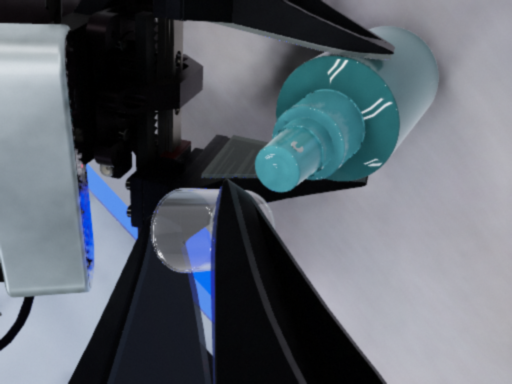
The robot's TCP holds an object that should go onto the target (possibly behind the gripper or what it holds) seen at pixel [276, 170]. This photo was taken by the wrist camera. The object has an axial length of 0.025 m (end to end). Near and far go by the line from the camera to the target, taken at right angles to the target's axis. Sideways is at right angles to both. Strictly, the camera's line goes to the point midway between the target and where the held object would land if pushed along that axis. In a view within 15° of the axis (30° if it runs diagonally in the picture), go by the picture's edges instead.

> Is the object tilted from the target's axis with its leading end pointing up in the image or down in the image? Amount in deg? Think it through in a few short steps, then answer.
Leading end at [241, 228]
20 mm back along its center line: [195, 230]
If it were straight, that would be at [200, 267]
The difference has a component of 31.4 px up in the image
At about 4.26 px/mm, that's 31.4 / 4.26 = 7.4 mm
Its rear end leans asin(7.4 / 20) = 22° that way, so its leading end points down in the image
Answer: 22° down
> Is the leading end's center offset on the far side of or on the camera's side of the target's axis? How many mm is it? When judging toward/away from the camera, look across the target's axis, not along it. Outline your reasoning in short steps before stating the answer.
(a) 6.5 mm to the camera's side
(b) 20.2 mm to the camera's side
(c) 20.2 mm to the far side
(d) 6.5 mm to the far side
Leading end at [241, 228], target at [276, 170]
Gap along the axis ≈ 20.6 mm
Pushed straight on, it lands at [275, 196]
Its miss has a component of 18.1 px away from the camera
Scale that way ≈ 2.78 px/mm
Offset = 18.1 / 2.78 = 6.5 mm
Answer: d
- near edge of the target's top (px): [292, 155]
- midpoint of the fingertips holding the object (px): [202, 208]
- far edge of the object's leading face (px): [214, 247]
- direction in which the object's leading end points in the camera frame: [0.52, 0.04, 0.85]
